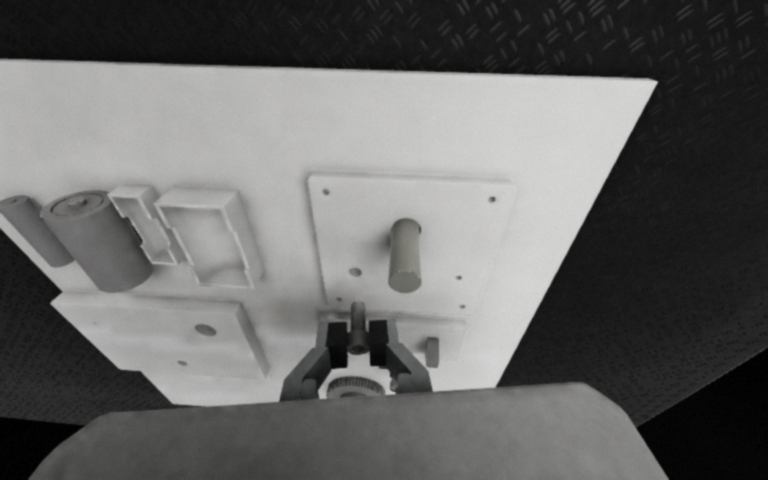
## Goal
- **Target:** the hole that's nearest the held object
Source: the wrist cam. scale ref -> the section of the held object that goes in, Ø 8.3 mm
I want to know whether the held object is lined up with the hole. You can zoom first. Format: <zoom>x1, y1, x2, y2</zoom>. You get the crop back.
<zoom>290, 240, 430, 380</zoom>
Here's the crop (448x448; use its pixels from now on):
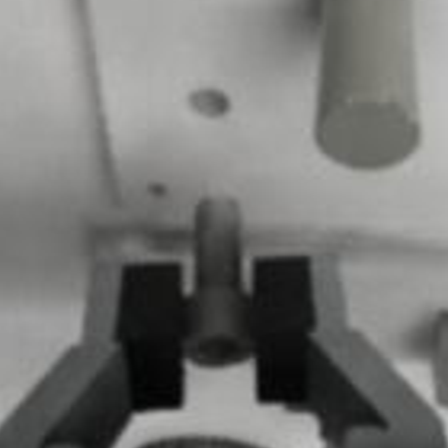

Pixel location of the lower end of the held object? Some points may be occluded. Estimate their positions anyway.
(218, 208)

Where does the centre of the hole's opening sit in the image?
(209, 103)

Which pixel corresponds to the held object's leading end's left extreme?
(195, 207)

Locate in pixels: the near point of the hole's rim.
(211, 89)

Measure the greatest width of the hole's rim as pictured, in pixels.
40

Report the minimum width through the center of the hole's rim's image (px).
28

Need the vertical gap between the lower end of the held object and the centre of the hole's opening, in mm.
28.9

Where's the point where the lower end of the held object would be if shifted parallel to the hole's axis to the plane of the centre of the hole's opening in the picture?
(236, 99)

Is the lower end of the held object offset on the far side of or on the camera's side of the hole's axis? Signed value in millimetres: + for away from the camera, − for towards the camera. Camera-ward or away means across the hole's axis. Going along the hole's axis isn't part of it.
-2.7

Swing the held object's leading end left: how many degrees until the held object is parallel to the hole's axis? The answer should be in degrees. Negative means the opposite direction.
-8

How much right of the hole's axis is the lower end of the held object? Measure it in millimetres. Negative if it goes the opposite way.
+5.4
